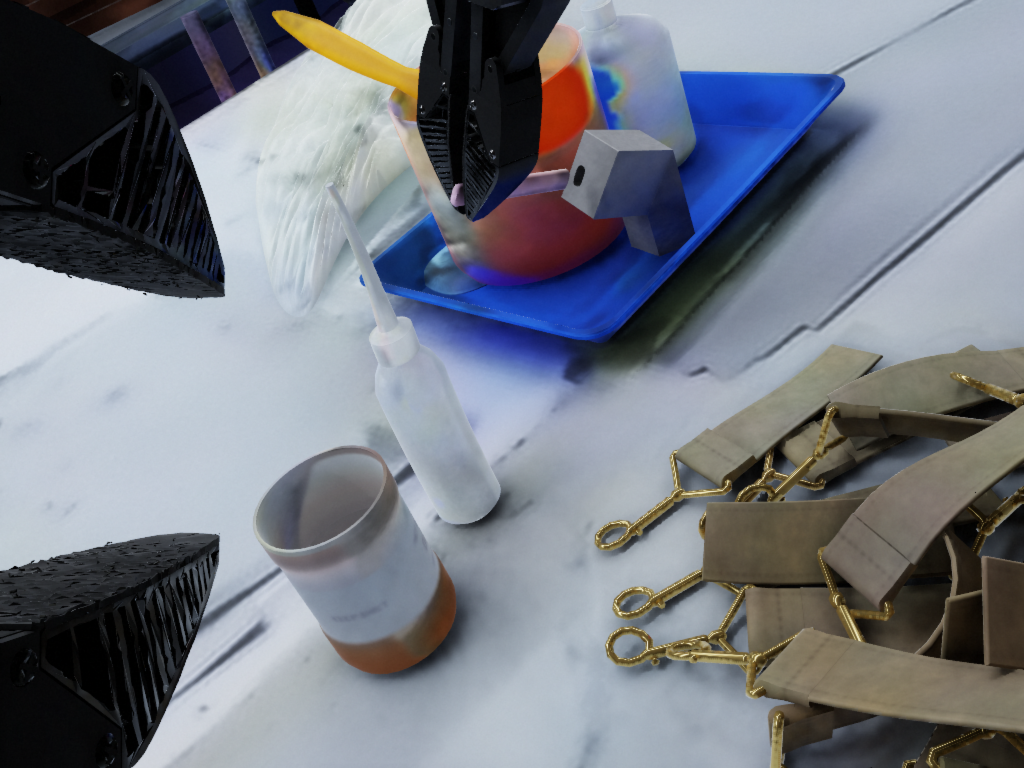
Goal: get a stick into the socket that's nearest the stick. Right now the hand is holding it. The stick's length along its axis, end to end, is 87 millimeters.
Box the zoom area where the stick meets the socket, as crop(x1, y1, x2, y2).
crop(510, 120, 620, 230)
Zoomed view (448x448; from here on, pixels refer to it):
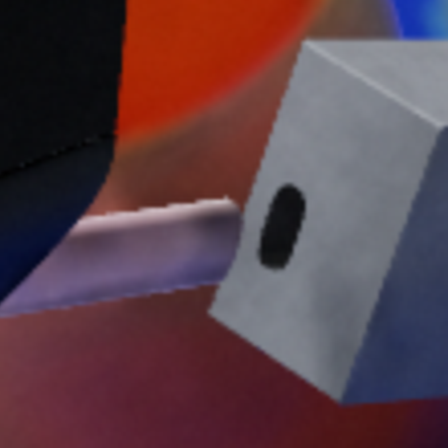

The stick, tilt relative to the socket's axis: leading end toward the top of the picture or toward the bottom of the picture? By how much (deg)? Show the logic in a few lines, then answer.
Leading end at (229, 239)
30 mm back along its center line: (81, 261)
If it were straight, that would be at (81, 246)
The difference has a component of 15.5 px toward the bottom of the picture
At about 7.51 px/mm, that's 15.5 / 7.51 = 2.1 mm
Its tail end leans asin(2.1 / 30) = 4° that way, so its leading end points toward the top of the picture
So: 4° up

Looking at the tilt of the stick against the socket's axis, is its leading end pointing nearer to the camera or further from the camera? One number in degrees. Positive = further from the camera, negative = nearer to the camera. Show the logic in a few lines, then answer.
Leading end at (229, 239)
30 mm back along its center line: (81, 261)
If it were straight, that would be at (81, 246)
The difference has a component of 0.6 px further from the camera
At about 5.31 px/mm, that's 0.6 / 5.31 = 0.1 mm
Its tail end leans asin(0.1 / 30) = 0° that way
So: 0

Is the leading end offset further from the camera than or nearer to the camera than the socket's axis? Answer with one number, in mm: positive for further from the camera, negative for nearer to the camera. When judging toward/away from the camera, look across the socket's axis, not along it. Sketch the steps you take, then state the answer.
Leading end at (229, 239), socket at (281, 228)
Gap along the axis ≈ 14.6 mm
Pushed straight in, it lands at (298, 236)
Its miss has a component of 16.0 px nearer to the camera
Scale that way ≈ 5.27 px/mm
Offset = 16.0 / 5.27 = 3.0 mm
So: -3.0
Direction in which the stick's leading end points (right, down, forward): [0.70, -0.23, 0.67]
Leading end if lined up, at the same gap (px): (213, 231)
